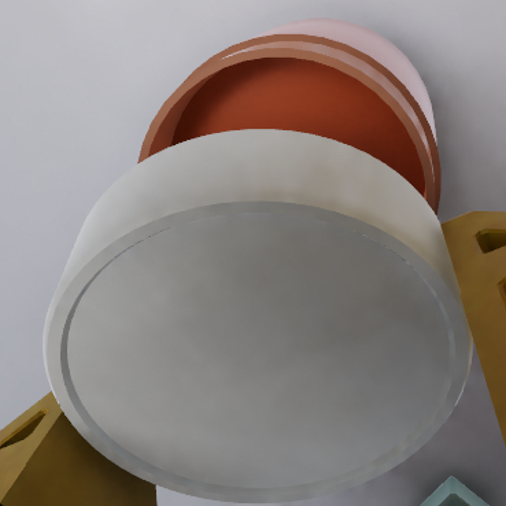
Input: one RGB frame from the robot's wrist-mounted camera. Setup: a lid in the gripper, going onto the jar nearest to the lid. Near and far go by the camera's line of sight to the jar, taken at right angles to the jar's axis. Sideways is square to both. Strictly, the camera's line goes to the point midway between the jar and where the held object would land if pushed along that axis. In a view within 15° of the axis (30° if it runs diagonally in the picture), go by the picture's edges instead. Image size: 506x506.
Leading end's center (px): [265, 291]
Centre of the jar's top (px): [282, 199]
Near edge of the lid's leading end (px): [353, 145]
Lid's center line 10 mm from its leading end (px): [262, 342]
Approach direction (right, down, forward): [0.10, -0.19, 0.98]
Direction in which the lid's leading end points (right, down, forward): [-0.04, -0.47, 0.88]
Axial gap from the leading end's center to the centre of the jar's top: 13 mm
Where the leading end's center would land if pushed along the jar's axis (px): [281, 256]
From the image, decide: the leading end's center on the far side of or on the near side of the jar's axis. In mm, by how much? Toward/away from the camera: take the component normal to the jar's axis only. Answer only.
9 mm to the far side
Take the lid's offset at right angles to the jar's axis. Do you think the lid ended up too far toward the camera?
No
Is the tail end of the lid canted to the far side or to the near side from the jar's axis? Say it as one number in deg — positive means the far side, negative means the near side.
12
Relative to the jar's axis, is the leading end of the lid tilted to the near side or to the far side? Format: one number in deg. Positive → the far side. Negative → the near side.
-12
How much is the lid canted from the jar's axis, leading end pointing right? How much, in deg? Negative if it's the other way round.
-15
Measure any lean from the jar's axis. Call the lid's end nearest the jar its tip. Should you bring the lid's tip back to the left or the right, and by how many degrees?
The right, 15°
